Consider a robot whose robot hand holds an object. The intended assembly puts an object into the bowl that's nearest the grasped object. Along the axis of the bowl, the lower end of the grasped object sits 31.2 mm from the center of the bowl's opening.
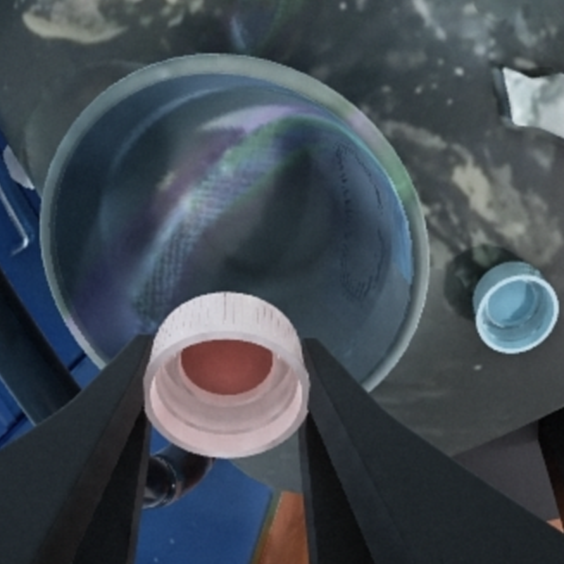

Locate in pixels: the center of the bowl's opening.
(213, 270)
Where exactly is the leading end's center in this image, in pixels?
(227, 351)
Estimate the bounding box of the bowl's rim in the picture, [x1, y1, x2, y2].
[48, 70, 412, 426]
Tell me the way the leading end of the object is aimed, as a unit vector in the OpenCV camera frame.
[0.01, -0.28, 0.96]
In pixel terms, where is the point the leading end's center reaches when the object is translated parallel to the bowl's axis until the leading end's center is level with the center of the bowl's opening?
(260, 292)
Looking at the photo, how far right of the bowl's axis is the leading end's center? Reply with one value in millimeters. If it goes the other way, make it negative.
+13
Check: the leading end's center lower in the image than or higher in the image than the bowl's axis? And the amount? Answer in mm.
5 mm lower
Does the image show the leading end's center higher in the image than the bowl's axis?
no
